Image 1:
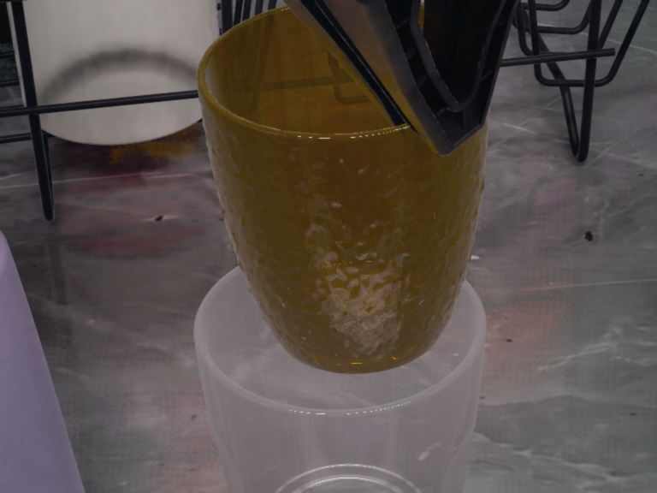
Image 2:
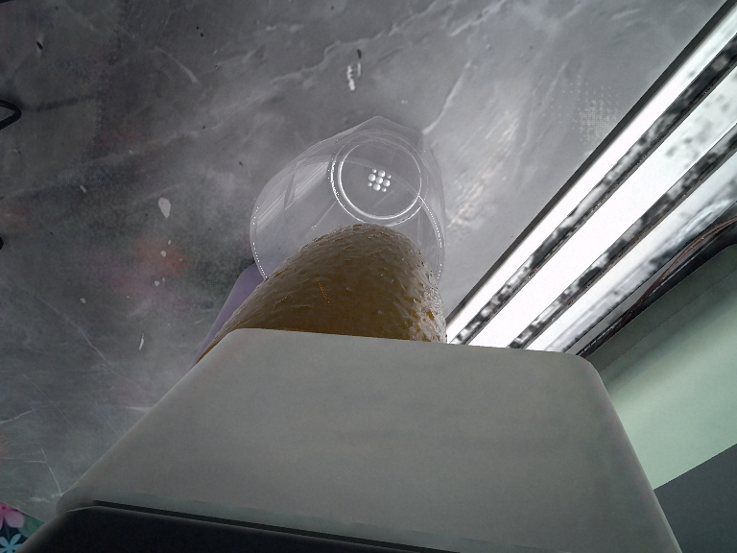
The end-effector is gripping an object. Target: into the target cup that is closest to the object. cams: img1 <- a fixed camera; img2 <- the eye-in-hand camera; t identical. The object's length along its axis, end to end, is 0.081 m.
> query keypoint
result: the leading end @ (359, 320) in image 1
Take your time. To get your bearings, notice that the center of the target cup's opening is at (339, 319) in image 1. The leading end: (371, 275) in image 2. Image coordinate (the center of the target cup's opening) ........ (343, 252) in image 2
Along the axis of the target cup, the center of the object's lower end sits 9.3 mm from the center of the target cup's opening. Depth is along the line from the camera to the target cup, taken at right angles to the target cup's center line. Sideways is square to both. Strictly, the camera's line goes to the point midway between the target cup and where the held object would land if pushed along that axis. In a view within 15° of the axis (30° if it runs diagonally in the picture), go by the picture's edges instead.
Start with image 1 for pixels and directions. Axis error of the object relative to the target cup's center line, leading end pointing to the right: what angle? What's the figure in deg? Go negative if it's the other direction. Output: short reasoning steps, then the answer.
Leading end at (359, 320)
50 mm back along its center line: (349, 167)
If it were straight, that would be at (355, 166)
The difference has a component of 5.8 px to the left
At about 3.86 px/mm, that's 5.8 / 3.86 = 1.5 mm
Its back end leans asin(1.5 / 50) = 2° that way, so its leading end points to the right
=> 2
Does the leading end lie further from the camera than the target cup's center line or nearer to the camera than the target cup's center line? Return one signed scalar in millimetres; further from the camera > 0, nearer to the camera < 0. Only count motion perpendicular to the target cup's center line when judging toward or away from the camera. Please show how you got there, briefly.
Image 1: leading end at (359, 320), target cup at (339, 319)
Image 2: leading end at (371, 275), target cup at (343, 252)
Let g be the gap along the axis, d the offset away from image 1's camera, and s the offset to the right in image 1
s ≈ 5.6 mm
In image 1 it looks -0.5 mm out along the axis: 0.8 g + 0.61 d = -0.5
In image 2 it looks 14.0 mm across the axis (right is positive): -0.97 d + 0.25 s = 14.0
Solving: g = 9.3 mm, d = -13.0 mm
=> -13.0
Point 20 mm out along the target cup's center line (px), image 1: (337, 262)
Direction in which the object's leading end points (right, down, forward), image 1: [0.06, 0.82, 0.57]
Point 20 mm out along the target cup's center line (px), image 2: (331, 277)
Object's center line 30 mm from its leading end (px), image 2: (354, 320)
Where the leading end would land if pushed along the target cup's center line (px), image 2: (376, 263)
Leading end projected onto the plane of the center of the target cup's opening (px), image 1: (360, 346)
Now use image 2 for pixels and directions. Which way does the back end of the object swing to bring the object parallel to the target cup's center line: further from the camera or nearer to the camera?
Nearer
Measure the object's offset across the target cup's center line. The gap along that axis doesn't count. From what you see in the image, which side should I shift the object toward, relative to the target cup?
The left
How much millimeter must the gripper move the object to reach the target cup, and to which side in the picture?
14.1 mm to the left
